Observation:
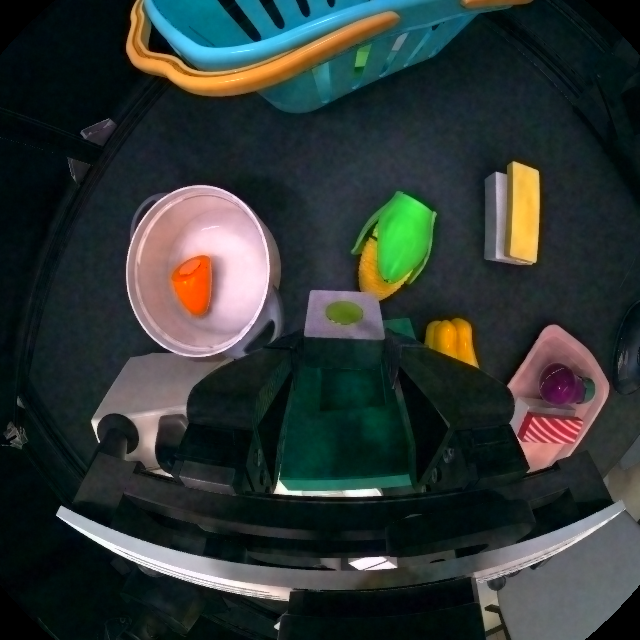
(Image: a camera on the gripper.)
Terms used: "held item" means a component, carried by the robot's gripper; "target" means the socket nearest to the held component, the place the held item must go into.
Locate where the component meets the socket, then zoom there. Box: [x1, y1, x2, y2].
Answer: [220, 290, 400, 470]
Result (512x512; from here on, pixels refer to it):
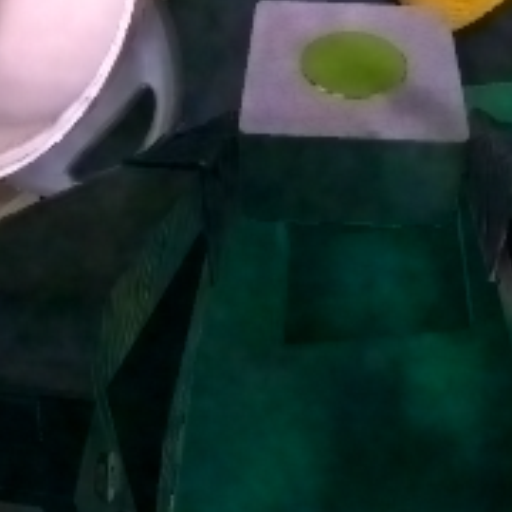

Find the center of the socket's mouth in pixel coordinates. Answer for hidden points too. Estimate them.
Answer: [368, 258]

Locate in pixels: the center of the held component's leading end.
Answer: [346, 151]

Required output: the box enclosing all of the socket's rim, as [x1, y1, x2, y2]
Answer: [267, 181, 475, 345]

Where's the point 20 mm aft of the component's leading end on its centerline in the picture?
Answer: [353, 68]

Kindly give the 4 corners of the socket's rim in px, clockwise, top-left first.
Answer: [279, 198], [455, 181], [475, 328], [267, 345]

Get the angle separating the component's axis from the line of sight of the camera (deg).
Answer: 46°

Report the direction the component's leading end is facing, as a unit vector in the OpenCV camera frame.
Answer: [-0.01, 0.77, 0.64]

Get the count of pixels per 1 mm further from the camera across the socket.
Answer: 3.9

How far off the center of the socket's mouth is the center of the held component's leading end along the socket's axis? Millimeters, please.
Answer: 18.7 mm

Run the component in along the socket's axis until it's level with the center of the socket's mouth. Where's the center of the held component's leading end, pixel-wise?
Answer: [358, 218]

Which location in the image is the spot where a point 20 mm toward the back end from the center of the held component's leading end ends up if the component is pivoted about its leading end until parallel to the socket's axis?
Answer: [331, 66]

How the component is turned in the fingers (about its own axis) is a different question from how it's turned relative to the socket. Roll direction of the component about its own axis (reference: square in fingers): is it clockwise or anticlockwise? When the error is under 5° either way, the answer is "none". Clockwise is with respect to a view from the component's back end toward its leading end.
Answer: none

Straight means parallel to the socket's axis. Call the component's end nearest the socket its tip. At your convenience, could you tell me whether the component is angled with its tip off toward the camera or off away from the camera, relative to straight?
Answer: Away

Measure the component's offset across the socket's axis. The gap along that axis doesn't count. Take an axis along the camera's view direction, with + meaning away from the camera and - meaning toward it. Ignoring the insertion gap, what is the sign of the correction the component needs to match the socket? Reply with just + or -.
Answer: -

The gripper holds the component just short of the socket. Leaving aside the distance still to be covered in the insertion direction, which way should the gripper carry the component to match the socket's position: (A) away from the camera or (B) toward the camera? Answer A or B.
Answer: B

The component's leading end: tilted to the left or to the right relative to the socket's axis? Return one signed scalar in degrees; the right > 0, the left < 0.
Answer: -11

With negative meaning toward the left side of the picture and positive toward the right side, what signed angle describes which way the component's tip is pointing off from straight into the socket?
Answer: -11°

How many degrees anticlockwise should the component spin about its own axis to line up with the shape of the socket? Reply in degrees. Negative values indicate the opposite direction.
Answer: 0

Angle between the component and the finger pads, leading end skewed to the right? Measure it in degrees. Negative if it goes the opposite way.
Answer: 0

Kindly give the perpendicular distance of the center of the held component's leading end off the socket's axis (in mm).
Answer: 11.2 mm
